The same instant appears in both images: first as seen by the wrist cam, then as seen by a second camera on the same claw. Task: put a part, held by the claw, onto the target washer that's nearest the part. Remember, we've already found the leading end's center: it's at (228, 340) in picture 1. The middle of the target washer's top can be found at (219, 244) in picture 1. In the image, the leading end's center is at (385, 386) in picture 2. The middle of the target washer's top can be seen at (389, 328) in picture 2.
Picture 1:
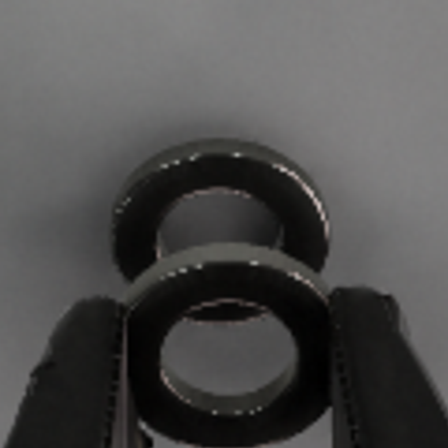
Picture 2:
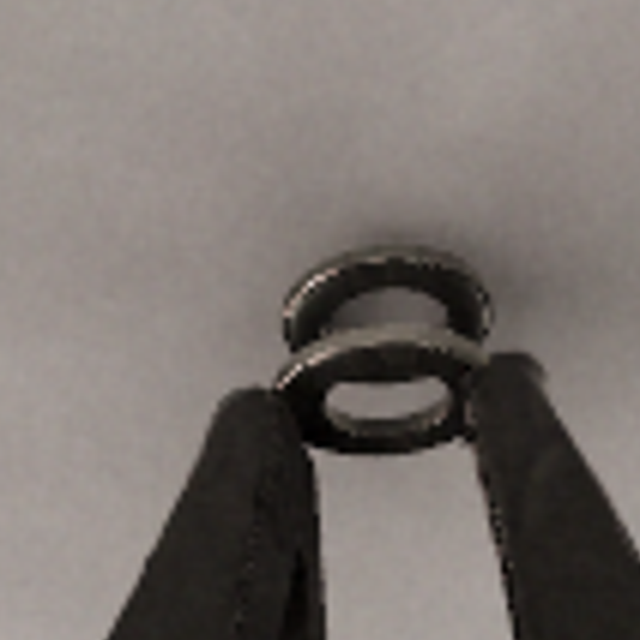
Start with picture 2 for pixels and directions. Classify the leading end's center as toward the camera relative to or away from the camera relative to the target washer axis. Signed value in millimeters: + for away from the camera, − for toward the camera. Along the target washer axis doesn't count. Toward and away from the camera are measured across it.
-2
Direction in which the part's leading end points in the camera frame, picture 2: [-0.09, -0.83, 0.56]
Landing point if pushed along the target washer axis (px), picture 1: (227, 262)
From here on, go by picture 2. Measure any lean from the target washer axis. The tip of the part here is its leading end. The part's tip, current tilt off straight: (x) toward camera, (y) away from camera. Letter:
x
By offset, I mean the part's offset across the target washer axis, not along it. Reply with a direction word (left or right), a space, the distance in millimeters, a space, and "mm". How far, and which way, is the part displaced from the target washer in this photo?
left 1 mm
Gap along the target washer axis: 8 mm
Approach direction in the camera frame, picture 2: [-0.09, -0.79, 0.60]
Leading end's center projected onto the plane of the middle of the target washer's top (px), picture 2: (379, 316)
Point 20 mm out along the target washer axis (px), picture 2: (408, 519)
